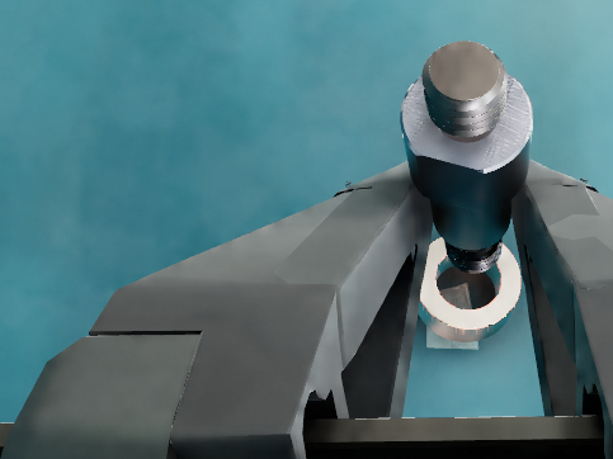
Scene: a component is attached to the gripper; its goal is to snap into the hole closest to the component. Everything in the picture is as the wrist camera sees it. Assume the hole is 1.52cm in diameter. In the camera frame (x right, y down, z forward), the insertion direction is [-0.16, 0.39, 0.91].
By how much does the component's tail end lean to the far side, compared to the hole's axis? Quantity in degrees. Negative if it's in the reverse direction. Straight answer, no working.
-4

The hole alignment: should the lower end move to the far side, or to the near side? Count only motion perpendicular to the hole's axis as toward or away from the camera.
Far side

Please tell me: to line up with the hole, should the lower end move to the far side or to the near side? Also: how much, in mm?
Far side, 2.0 mm

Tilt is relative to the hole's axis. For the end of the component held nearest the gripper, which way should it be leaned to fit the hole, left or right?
right

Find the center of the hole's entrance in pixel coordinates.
(468,278)

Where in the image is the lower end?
(474,250)

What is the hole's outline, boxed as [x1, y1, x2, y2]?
[435, 248, 501, 309]

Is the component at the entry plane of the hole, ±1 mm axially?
No

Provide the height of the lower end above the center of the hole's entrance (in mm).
20.6 mm

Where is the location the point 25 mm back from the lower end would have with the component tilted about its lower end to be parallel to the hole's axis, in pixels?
(488,196)

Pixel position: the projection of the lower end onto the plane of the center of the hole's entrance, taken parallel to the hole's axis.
(465,286)
